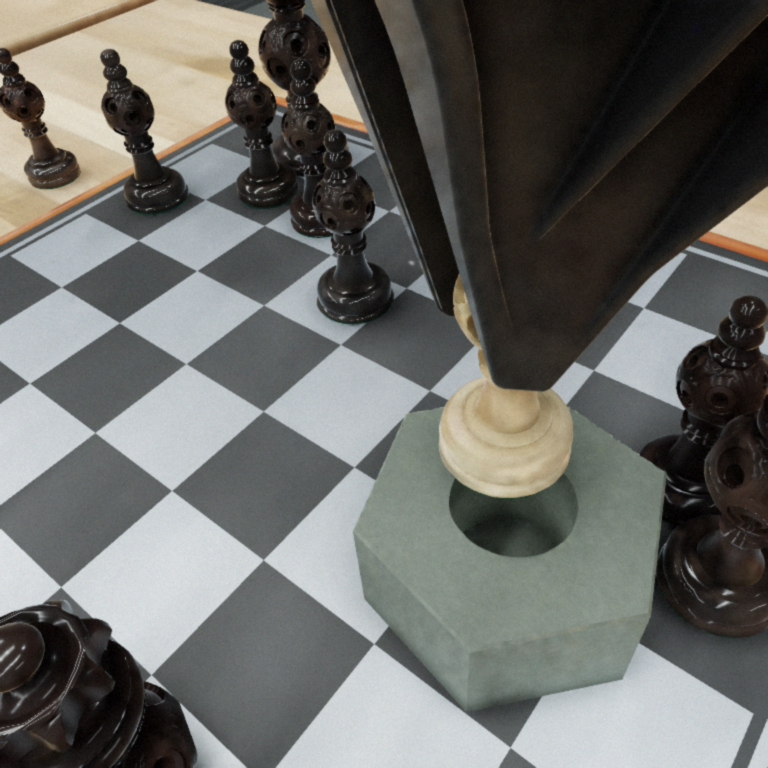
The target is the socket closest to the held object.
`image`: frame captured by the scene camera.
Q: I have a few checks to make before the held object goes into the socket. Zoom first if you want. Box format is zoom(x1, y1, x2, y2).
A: zoom(410, 320, 680, 590)
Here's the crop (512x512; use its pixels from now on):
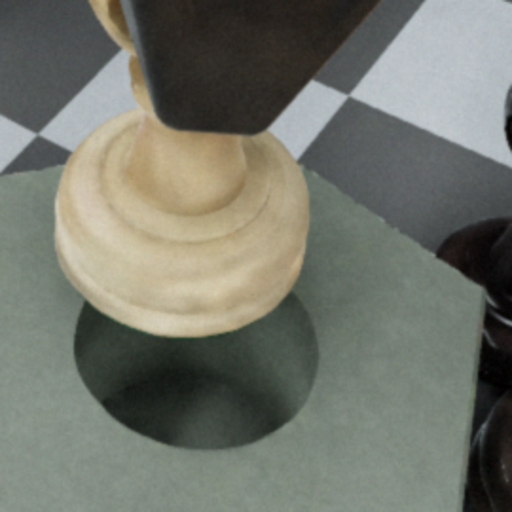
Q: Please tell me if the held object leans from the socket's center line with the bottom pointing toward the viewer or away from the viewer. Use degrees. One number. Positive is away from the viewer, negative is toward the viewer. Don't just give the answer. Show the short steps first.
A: Bottom at (177, 240)
10 mm back along its center line: (182, 185)
If it were straight, that would be at (182, 184)
The difference has a component of 1.1 px toward the viewer
At about 6.75 px/mm, that's 1.1 / 6.75 = 0.2 mm
Its rear end leans asin(0.2 / 10) = 1° that way, so its bottom points away from the viewer
Answer: 1
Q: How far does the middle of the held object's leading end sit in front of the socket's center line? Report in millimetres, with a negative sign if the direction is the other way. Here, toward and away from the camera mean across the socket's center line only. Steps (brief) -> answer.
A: Bottom at (177, 240), socket at (194, 342)
Gap along the axis ≈ 15.9 mm
Pushed straight in, it lands at (169, 321)
Its miss has a component of 17.6 px away from the viewer
Scale that way ≈ 6.63 px/mm
Offset = 17.6 / 6.63 = 2.7 mm
Answer: -2.7
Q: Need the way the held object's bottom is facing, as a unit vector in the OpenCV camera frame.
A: [0.06, 0.68, 0.73]
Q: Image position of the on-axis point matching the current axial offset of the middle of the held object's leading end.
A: (204, 262)
